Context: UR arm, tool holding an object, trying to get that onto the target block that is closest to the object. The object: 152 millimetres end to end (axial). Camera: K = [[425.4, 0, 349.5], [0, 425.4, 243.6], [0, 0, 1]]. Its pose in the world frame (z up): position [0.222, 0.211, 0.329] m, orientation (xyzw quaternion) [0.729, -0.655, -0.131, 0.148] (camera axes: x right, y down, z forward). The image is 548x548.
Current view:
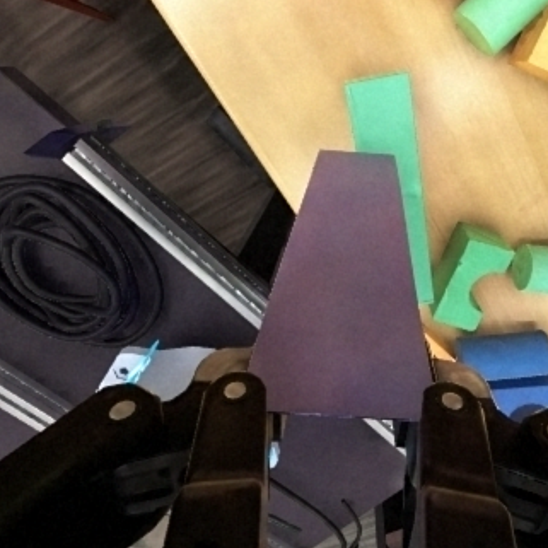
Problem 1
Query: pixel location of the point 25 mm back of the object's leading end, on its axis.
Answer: (351, 242)
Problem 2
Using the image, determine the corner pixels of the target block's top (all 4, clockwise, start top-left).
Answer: (343, 83), (409, 70), (435, 304), (381, 312)
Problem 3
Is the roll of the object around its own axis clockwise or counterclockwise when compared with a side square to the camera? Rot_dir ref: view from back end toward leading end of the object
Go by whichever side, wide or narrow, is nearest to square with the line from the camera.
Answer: Clockwise
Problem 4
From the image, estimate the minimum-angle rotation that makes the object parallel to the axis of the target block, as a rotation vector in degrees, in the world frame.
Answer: [-1, 8, 0]
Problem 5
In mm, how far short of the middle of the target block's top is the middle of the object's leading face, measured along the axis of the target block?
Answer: Can't tell exactly at this size: about 15 to 43 mm. A closer look would help.
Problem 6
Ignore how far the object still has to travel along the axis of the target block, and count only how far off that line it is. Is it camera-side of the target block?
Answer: Yes.
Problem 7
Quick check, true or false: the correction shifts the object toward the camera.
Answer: False
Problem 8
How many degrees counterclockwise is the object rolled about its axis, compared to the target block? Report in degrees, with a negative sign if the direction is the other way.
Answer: -14
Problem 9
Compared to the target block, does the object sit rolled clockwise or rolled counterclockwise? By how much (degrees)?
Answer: 14 degrees clockwise
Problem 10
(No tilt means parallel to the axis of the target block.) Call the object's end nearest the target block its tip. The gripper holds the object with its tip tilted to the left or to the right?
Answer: The tip is tilted to the right.
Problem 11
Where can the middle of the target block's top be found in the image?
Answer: (394, 205)
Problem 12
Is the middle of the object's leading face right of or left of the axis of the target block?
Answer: Left
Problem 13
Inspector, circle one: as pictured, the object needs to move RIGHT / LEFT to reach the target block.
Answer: Right
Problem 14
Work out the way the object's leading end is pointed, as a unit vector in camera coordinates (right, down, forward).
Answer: [0.00, -0.51, 0.86]
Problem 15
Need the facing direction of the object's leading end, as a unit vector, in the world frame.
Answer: [0.14, 0.01, -0.99]
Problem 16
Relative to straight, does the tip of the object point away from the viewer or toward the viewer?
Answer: toward
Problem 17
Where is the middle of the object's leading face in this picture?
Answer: (351, 218)
